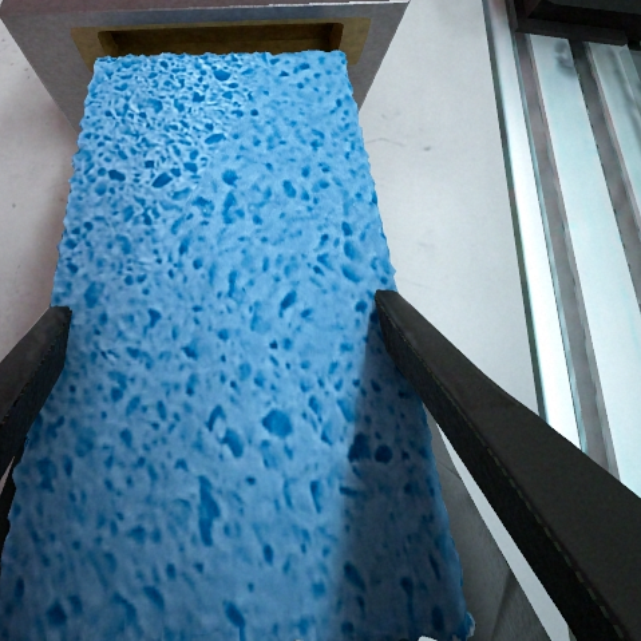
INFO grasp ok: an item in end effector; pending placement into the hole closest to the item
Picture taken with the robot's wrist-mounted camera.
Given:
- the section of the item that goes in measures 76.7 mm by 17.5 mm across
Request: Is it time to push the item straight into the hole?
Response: Yes. It's lined up and straight, so guide it straight in.
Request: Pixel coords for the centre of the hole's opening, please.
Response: (221, 47)
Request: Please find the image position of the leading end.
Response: (221, 66)
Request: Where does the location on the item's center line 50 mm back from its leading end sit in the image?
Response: (225, 218)
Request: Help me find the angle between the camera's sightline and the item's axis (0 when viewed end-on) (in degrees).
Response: 50°
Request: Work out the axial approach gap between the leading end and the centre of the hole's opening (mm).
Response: 8.2 mm
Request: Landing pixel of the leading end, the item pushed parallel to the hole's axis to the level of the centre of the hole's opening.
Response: (220, 47)
